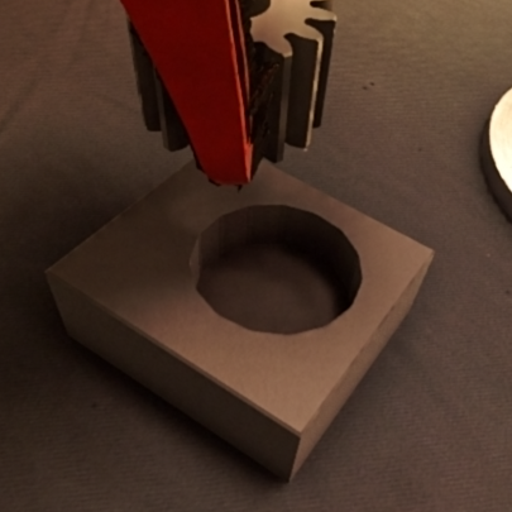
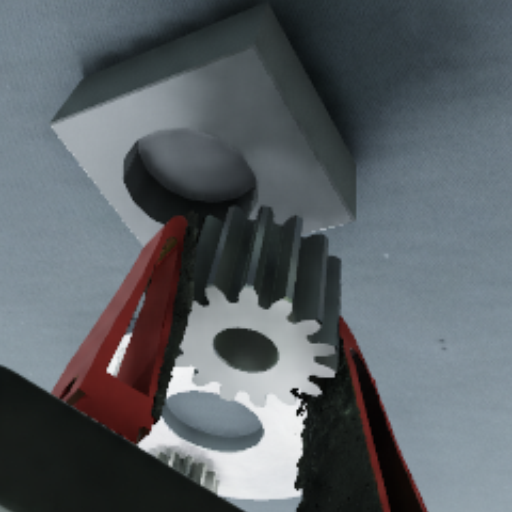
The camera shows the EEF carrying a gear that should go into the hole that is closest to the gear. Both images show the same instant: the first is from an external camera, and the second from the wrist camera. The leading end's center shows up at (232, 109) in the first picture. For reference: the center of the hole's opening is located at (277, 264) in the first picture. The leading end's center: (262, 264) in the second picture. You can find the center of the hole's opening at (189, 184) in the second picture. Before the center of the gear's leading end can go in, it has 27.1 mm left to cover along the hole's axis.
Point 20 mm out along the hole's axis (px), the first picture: (284, 204)
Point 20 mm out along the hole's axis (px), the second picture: (172, 232)
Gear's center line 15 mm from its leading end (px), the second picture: (252, 312)
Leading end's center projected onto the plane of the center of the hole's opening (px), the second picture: (274, 193)
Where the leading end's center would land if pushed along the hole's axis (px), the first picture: (231, 196)
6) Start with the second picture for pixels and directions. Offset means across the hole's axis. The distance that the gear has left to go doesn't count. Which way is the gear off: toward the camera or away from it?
Toward the camera, 5.8 mm.
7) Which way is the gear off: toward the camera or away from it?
Toward the camera, 5.8 mm.
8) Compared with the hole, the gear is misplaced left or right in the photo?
Right
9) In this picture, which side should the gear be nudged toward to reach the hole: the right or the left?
It should be nudged toward the left.
